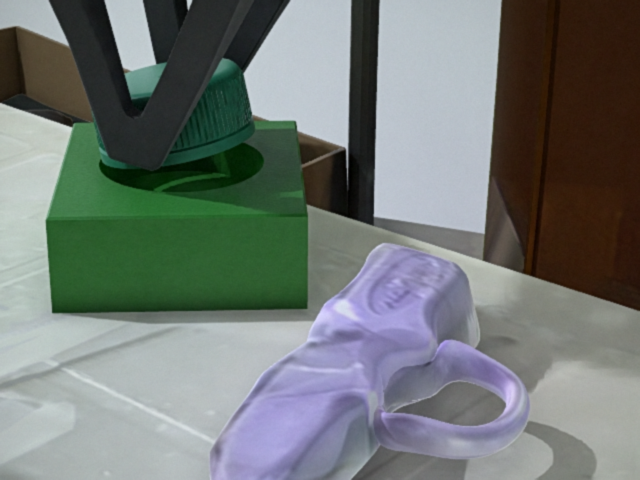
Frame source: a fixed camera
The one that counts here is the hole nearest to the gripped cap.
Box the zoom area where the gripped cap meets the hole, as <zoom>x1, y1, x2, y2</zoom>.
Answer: <zoom>0, 0, 270, 270</zoom>
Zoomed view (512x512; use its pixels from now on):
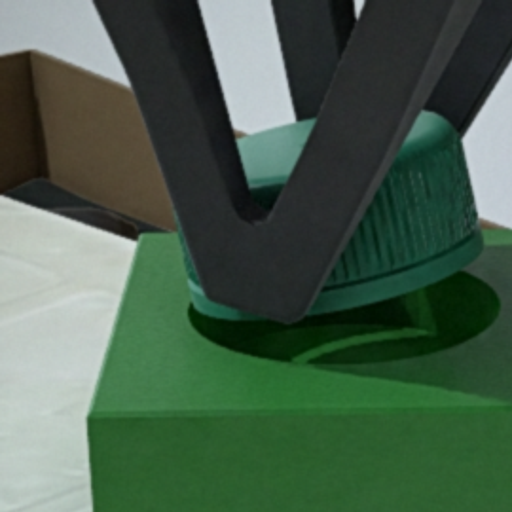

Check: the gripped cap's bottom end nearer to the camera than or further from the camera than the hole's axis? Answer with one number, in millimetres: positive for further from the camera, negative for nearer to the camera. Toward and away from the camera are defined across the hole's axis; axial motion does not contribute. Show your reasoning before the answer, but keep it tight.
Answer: Lower end at (338, 271), hole at (344, 306)
Gap along the axis ≈ 5.4 mm
Pushed straight in, it lands at (340, 306)
Its miss has a component of 0.5 px further from the camera
Scale that way ≈ 2.42 px/mm
Offset = 0.5 / 2.42 = 0.2 mm
So: 0.2

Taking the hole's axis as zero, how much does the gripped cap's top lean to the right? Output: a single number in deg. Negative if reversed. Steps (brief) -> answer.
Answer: Lower end at (338, 271)
10 mm back along its center line: (324, 205)
If it were straight, that would be at (336, 206)
The difference has a component of 12.2 px to the left
At about 6.98 px/mm, that's 12.2 / 6.98 = 1.7 mm
Its top leans asin(1.7 / 10) = 10° that way, so its lower end points to the right
So: -10

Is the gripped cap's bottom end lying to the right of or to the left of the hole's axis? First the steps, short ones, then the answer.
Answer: Lower end at (338, 271), hole at (344, 306)
Gap along the axis ≈ 5.4 mm
Pushed straight in, it lands at (340, 306)
Its miss has a component of 4.8 px to the left
Scale that way ≈ 6.88 px/mm
Offset = 4.8 / 6.88 = 0.7 mm
So: left

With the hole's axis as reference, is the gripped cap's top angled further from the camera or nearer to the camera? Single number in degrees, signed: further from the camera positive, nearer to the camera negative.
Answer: 6

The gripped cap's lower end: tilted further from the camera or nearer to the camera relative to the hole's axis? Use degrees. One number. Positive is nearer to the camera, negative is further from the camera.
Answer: 6

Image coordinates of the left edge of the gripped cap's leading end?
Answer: (192, 300)

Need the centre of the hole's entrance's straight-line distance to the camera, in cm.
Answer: 41.2 cm

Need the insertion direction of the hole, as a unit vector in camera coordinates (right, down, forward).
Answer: [-0.01, 0.92, 0.40]

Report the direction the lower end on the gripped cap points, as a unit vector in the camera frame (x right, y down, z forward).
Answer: [0.18, 0.93, 0.32]
